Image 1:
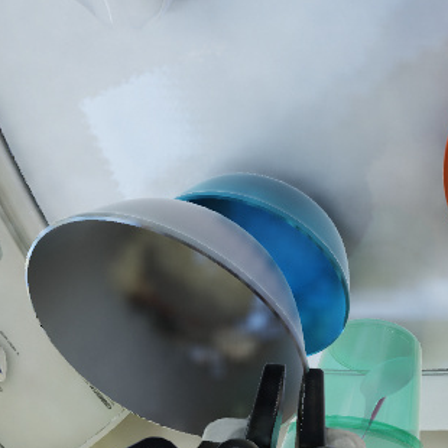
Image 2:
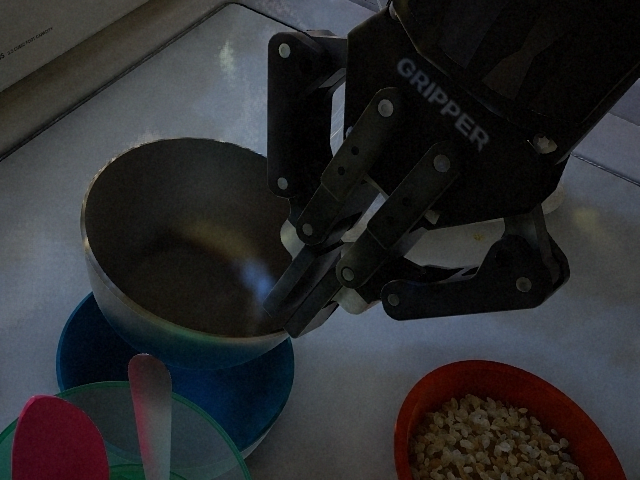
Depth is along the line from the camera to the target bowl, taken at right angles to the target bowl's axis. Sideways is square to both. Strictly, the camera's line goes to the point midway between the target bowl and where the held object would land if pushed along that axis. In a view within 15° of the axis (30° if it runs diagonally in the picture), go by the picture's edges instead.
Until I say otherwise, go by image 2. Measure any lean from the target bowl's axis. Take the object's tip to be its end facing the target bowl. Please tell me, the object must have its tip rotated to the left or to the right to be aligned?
To the right.

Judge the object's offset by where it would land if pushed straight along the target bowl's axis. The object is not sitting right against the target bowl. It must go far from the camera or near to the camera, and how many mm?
Near to the camera, by 22 mm.

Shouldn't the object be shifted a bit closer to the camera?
Yes

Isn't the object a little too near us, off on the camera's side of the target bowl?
No

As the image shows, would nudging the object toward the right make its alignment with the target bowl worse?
Yes

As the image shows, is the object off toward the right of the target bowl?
Yes
